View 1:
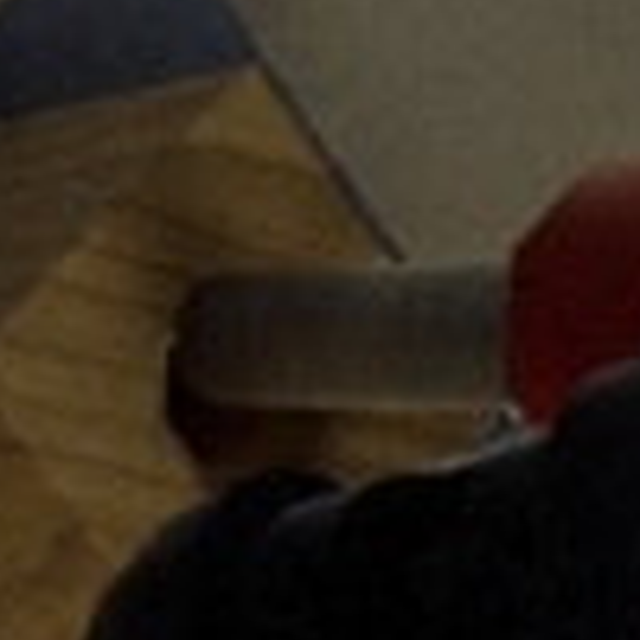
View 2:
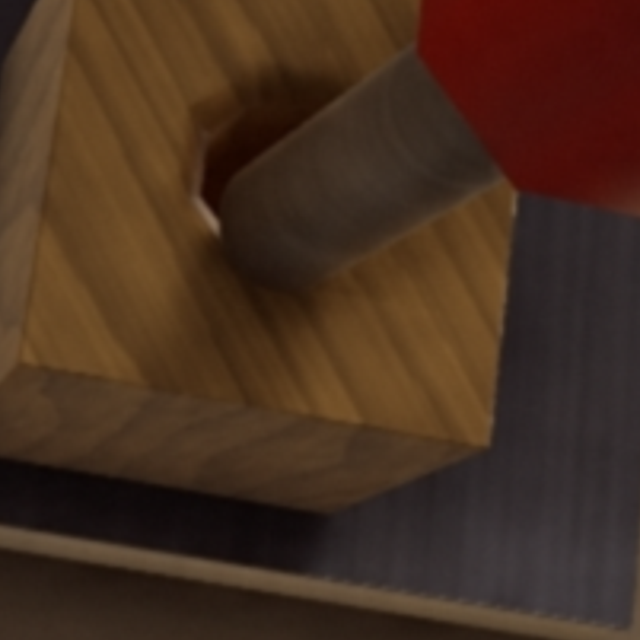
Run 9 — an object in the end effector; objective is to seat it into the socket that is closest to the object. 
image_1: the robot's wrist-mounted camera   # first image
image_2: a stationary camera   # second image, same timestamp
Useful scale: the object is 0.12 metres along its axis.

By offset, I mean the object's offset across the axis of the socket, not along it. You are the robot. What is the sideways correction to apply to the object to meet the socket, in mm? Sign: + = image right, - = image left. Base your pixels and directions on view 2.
+0.9 mm
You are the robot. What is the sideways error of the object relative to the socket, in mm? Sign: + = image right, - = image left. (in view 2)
-0.9 mm
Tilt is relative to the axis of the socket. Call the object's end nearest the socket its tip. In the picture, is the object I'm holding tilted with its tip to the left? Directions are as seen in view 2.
Yes
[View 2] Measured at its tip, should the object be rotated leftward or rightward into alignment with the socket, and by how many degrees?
Rightward, 5.5°
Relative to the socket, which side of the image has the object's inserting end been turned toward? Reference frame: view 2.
Left
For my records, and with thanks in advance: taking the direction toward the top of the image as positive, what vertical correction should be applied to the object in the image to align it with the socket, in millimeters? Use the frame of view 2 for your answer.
+3.7 mm
